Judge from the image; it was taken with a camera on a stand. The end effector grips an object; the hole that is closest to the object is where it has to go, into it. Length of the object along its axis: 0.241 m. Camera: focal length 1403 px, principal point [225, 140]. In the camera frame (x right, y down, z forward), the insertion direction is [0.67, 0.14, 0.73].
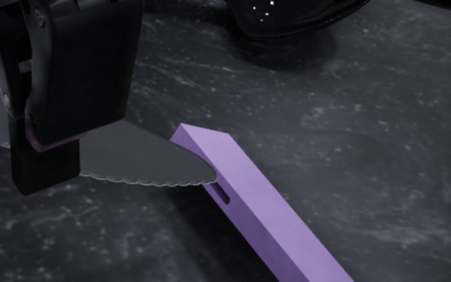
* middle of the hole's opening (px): [213, 183]
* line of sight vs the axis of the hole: 44°
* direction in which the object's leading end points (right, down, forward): [0.68, 0.14, 0.72]
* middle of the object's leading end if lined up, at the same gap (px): [198, 181]
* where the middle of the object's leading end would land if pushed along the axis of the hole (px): [228, 171]
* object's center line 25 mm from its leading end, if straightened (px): [168, 160]
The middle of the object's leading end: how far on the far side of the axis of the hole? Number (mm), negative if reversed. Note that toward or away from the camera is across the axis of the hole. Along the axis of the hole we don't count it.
-6.6
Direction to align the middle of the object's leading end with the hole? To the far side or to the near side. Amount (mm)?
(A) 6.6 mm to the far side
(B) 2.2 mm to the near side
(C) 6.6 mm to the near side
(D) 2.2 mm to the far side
A
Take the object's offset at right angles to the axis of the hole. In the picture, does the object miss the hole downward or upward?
It misses upward in the picture.
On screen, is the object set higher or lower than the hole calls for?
higher
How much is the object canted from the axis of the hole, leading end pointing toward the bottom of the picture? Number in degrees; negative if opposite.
0
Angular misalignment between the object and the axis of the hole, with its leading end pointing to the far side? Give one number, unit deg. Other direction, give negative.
-1
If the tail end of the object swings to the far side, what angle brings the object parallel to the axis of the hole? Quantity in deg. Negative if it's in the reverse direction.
-1
